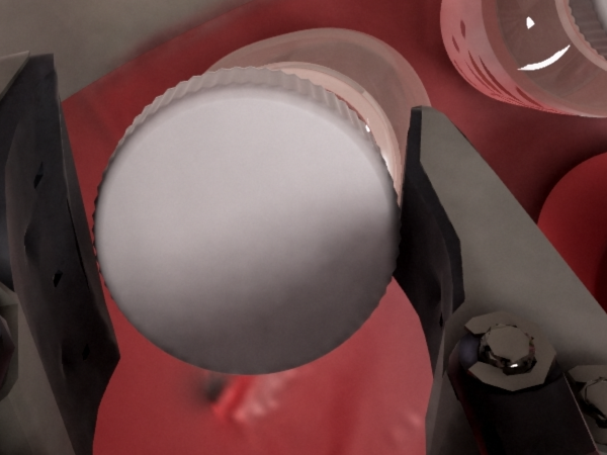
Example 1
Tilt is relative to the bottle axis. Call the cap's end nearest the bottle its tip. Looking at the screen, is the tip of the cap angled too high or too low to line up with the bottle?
Too high
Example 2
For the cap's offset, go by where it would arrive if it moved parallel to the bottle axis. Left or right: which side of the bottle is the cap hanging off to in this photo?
left
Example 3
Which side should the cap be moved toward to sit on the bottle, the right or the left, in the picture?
right
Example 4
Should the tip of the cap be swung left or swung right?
It should be swung right.
